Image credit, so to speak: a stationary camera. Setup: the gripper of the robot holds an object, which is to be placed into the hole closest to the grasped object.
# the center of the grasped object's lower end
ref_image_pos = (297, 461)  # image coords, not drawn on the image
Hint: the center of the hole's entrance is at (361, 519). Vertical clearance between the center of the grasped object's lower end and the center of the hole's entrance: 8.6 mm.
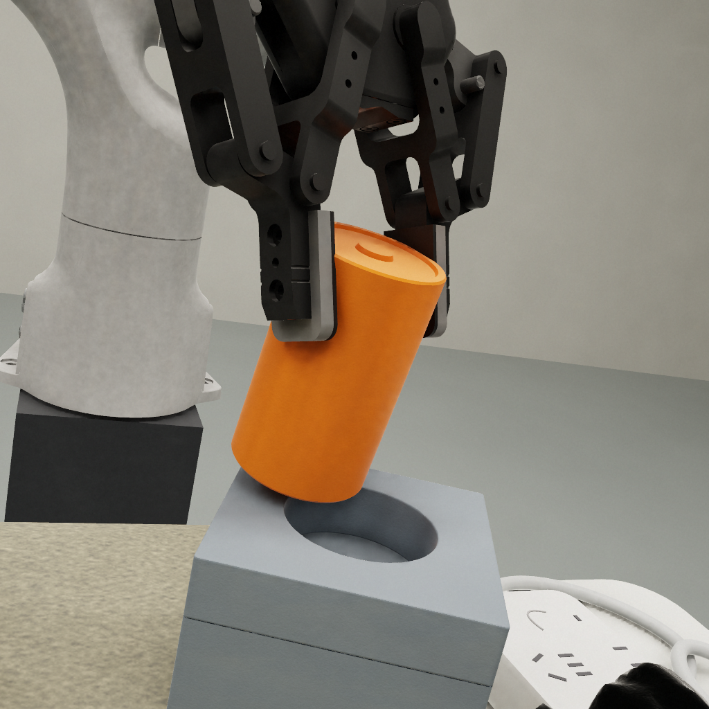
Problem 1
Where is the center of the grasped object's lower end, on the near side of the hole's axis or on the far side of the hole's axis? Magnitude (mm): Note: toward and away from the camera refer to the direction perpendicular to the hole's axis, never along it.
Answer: 16.2 mm to the far side
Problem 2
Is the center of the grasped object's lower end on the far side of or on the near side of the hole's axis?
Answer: far side
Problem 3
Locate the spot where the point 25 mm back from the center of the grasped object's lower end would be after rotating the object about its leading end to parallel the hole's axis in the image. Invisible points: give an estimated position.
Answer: (311, 395)
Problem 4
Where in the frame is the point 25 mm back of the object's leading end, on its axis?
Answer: (320, 400)
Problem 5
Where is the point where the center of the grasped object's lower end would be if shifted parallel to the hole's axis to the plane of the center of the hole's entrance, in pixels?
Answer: (293, 483)
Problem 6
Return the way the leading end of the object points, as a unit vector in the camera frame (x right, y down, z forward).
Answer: [-0.33, 0.87, 0.36]
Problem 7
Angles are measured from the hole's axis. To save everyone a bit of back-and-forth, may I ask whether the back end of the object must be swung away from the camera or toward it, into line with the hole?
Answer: Away
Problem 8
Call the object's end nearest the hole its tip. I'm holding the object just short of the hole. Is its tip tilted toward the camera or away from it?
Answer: Away from the camera.
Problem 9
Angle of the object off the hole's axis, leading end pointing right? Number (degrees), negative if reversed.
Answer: -8
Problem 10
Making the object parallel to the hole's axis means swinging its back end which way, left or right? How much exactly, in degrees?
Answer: 8 degrees left
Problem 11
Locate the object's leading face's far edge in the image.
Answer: (308, 431)
